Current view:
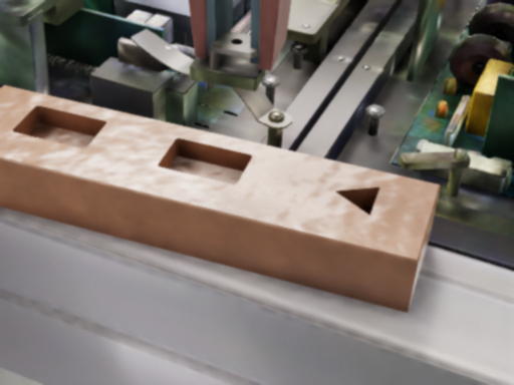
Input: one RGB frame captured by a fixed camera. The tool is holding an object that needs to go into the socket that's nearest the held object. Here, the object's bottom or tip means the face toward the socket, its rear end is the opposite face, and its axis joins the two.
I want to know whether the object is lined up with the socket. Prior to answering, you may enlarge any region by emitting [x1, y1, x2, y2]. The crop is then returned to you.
[110, 0, 350, 240]
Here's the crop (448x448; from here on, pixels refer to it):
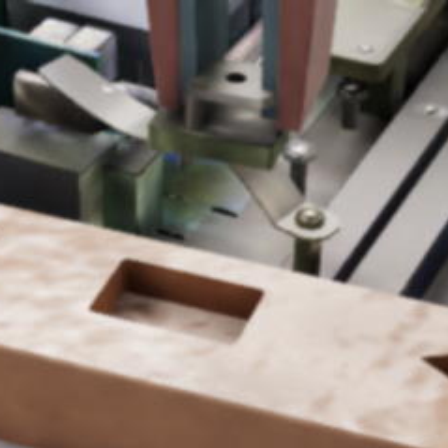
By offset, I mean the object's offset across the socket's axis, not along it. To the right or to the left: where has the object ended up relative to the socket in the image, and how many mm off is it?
To the right, 6.7 mm
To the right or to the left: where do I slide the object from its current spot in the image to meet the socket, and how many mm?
To the left, 6.7 mm
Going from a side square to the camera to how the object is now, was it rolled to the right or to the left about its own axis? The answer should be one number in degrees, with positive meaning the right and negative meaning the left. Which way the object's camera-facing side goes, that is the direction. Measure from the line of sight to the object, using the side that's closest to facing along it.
-16
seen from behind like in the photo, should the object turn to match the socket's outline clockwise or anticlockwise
clockwise
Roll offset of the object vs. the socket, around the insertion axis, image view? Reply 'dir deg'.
ccw 3
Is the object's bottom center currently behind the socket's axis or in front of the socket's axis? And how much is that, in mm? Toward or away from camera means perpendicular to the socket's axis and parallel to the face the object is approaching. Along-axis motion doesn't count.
Behind, 5.8 mm
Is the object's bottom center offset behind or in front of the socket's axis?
Behind
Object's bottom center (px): (218, 142)
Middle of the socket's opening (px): (177, 300)
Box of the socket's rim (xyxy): [86, 257, 266, 346]
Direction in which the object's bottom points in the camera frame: [-0.05, 0.80, 0.60]
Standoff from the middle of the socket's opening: 31.4 mm
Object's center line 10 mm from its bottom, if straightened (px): (220, 93)
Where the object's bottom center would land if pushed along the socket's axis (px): (213, 284)
